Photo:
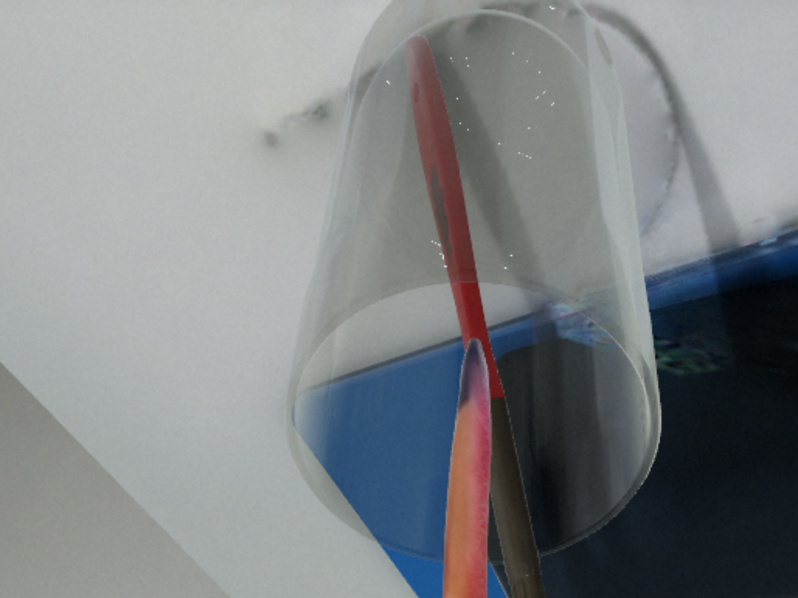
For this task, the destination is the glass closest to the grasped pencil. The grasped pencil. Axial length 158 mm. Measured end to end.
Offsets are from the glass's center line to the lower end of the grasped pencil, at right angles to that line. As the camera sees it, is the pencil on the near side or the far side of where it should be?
the near side
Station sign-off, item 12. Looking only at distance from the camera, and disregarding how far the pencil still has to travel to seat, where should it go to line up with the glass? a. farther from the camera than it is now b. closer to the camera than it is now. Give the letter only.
a
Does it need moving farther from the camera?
Yes.
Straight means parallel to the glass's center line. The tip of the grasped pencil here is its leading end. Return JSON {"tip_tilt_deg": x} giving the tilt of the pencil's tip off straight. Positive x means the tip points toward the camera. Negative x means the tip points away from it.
{"tip_tilt_deg": 2}
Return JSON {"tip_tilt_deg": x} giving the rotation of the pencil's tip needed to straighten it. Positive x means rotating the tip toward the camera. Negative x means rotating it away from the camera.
{"tip_tilt_deg": -2}
